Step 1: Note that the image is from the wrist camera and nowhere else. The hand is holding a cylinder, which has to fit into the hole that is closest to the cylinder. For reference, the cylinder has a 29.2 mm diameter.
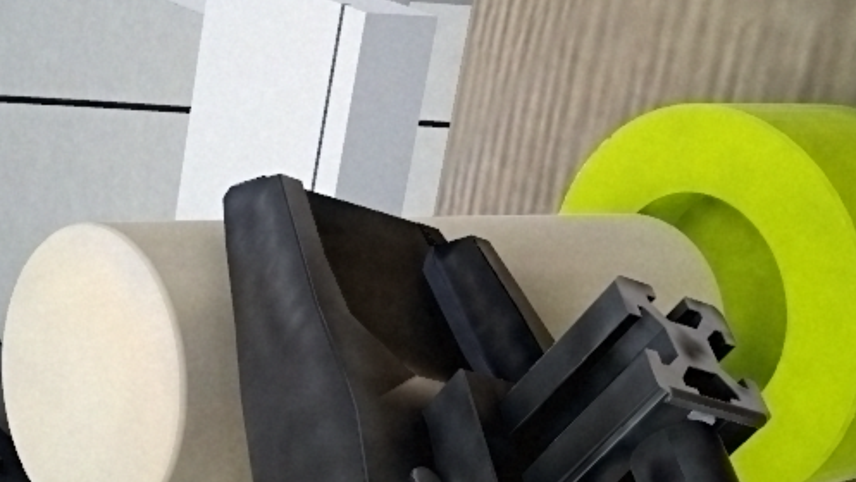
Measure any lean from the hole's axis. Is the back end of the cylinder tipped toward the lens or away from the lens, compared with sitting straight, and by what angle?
Toward the lens, 7°
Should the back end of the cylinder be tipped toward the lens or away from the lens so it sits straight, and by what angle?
Away from the lens, 7°
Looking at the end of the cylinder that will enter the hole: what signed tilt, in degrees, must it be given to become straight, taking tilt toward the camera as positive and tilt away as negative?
7°
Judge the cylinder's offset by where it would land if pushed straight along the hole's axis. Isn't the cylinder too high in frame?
No
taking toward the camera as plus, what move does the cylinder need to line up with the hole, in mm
+4.5 mm
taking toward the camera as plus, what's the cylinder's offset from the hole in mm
-4.5 mm
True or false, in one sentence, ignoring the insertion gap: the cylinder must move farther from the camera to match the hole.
False, it must not move farther from the camera.
